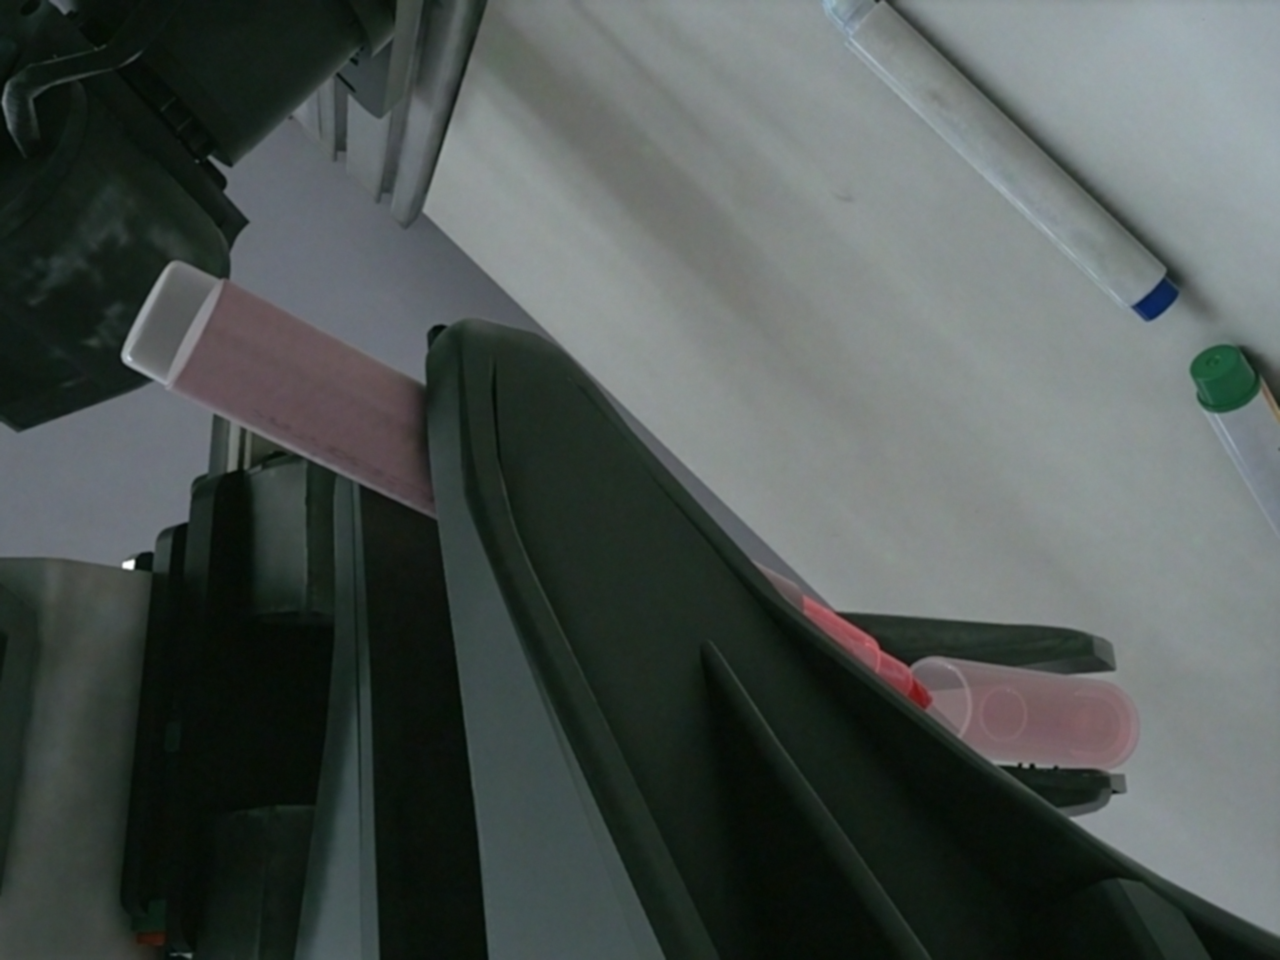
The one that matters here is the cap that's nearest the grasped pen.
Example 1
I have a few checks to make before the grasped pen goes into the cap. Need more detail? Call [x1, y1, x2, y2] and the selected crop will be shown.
[900, 620, 1050, 770]
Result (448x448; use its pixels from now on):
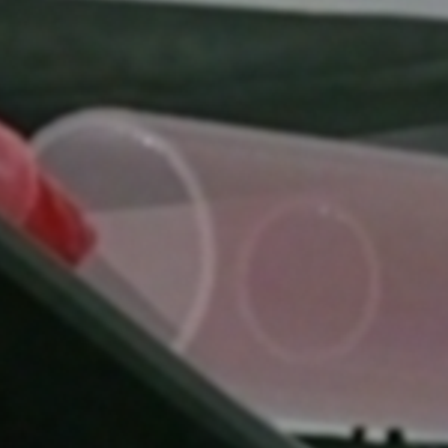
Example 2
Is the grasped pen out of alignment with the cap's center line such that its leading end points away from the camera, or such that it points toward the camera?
toward
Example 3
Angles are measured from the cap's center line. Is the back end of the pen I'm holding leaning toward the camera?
No.
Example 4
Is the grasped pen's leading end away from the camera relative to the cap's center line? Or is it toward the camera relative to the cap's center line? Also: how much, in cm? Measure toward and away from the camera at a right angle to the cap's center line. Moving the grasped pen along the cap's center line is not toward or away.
toward, 0.22 cm
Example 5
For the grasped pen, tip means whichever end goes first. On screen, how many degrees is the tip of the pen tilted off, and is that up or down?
15°, down
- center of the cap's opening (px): [98, 253]
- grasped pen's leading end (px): [85, 257]
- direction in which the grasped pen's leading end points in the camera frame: [0.80, 0.43, 0.42]
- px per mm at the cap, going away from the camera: 18.7
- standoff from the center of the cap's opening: 0.38 cm
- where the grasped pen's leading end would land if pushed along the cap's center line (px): [138, 264]
